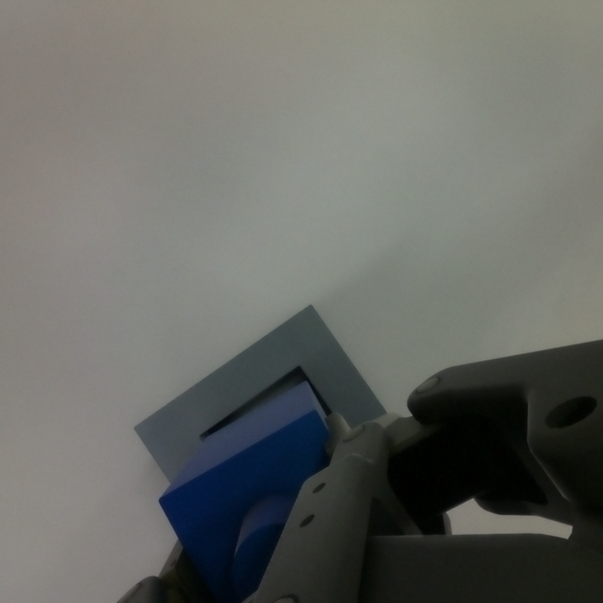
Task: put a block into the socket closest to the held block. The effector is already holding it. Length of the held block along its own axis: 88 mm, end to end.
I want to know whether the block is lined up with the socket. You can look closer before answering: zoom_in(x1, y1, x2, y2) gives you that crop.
zoom_in(200, 270, 530, 600)
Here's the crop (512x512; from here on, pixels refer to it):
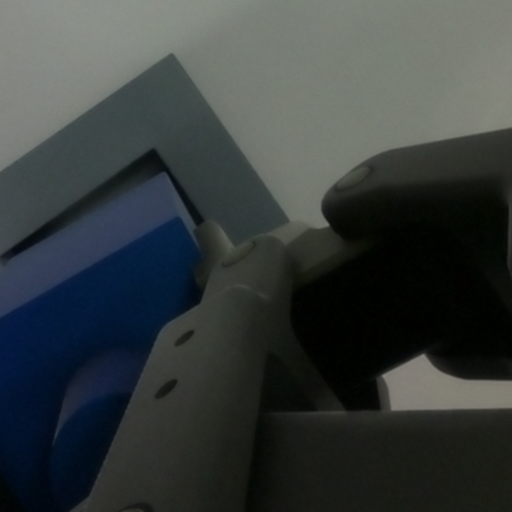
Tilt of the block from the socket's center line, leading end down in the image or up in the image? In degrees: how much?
up, 1°
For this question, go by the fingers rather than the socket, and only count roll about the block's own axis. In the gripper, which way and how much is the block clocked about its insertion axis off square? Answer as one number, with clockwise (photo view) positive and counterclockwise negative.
6°
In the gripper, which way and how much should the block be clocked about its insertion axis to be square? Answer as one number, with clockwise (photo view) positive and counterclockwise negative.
-6°
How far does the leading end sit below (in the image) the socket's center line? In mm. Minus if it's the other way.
-0.2
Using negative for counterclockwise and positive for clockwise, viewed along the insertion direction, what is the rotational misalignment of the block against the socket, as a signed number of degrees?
+6°
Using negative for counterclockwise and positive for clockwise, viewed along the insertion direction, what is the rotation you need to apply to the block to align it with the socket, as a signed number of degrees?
-6°
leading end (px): (131, 293)
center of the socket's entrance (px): (130, 280)
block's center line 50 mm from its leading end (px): (127, 365)
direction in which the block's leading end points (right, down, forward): [-0.02, 0.06, 1.00]
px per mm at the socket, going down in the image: 3.8
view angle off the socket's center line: 13°
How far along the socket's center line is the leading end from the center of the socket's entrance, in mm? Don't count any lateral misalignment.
Can't tell exactly from nearly end-on: roughly 0 to 20 mm. A look from the side would settle it.
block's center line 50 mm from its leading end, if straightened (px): (130, 360)
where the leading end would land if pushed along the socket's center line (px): (131, 279)
